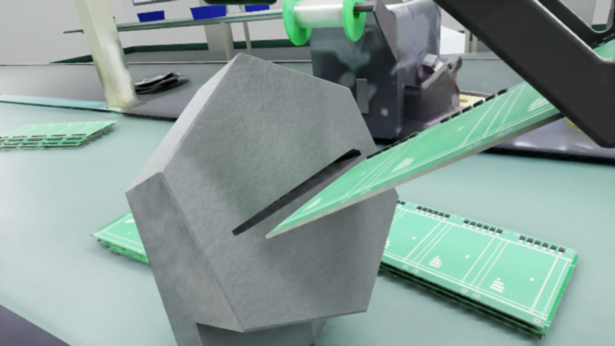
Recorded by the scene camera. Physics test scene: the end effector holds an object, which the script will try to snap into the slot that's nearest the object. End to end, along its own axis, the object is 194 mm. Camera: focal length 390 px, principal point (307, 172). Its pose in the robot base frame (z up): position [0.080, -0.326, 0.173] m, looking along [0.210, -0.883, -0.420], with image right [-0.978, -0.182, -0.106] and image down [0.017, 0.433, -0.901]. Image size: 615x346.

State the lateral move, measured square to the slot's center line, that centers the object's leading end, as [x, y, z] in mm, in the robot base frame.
[1.3, -1.0, 3.4]
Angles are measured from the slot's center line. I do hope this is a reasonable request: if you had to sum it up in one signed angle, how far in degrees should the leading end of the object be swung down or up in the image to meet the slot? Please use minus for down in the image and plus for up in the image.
+7.8°
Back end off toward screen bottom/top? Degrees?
Toward screen top, 7.8°
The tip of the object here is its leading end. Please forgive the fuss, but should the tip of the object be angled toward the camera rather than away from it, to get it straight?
No
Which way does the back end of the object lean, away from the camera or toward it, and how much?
Away from the camera, 8.7 degrees.
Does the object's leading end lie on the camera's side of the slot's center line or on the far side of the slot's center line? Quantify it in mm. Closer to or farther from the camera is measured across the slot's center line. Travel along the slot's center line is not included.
far side, 0.7 mm
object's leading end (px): (324, 191)
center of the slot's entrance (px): (307, 187)
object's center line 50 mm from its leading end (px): (429, 142)
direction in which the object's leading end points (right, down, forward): [-0.68, 0.36, 0.64]
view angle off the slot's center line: 40.1°
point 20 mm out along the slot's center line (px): (337, 178)
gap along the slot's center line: 9.5 mm
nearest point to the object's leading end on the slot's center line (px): (321, 183)
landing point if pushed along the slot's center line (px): (310, 194)
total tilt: 11.7°
